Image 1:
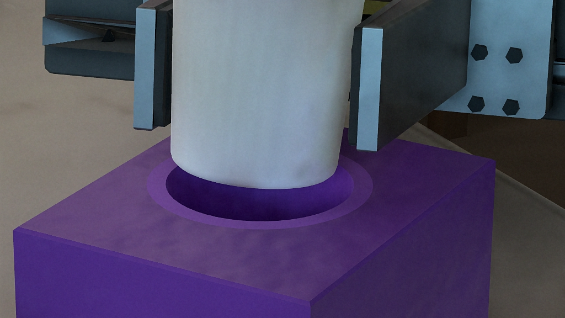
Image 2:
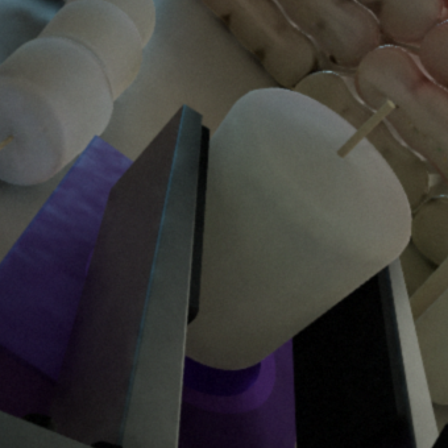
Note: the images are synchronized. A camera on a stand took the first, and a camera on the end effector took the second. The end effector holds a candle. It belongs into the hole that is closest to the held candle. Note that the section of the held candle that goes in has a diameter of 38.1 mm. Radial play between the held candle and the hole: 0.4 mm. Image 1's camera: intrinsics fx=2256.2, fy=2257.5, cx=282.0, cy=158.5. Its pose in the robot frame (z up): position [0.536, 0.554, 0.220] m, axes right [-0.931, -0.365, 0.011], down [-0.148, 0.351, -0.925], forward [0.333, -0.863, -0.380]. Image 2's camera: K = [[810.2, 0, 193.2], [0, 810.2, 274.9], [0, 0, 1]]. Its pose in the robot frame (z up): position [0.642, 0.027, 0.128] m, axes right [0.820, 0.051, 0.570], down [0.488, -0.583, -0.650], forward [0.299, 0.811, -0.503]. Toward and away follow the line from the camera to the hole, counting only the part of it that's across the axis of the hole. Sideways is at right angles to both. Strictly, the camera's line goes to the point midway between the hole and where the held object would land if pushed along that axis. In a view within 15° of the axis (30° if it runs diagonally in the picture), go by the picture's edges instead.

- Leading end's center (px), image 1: (253, 167)
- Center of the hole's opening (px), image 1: (259, 183)
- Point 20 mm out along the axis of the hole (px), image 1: (260, 92)
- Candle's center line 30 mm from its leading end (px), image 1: (266, 24)
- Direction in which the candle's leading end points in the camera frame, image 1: [-0.09, 0.96, 0.27]
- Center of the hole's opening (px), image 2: (185, 317)
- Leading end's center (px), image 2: (200, 301)
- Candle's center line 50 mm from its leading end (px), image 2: (361, 131)
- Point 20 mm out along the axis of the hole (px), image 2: (244, 252)
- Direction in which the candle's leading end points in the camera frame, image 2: [-0.53, 0.58, 0.62]
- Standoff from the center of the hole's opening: 4 mm
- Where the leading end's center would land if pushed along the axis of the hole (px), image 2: (189, 314)
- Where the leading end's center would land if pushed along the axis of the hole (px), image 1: (253, 185)
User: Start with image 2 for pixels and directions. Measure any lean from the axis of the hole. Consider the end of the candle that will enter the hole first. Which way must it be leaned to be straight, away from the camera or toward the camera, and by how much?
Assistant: Toward the camera, 8°
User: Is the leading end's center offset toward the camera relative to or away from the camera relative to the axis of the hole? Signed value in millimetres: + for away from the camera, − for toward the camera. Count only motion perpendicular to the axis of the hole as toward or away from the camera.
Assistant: 2
